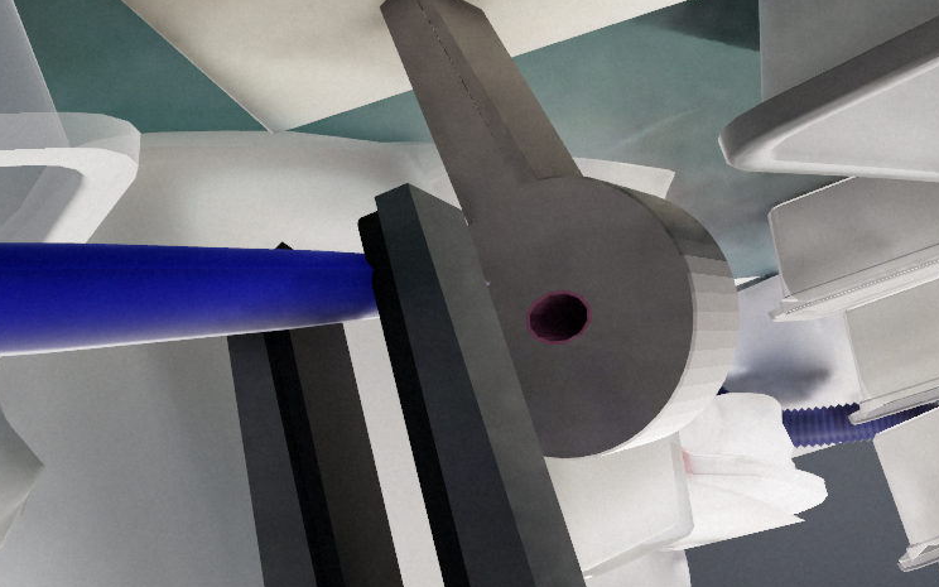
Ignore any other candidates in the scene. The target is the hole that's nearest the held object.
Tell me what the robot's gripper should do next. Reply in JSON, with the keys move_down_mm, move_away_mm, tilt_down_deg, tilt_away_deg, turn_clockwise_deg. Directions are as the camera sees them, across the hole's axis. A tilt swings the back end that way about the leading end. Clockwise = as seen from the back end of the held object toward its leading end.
{"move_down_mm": 4.9, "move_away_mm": 0.0, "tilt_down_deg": -2, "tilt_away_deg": 8, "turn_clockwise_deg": 0}
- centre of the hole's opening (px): (558, 317)
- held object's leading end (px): (488, 283)
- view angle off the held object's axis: 21°
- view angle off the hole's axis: 25°
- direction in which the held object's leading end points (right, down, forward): [0.33, -0.03, 0.94]

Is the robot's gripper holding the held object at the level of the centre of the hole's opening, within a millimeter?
no
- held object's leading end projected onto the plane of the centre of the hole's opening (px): (559, 287)
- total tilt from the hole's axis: 8°
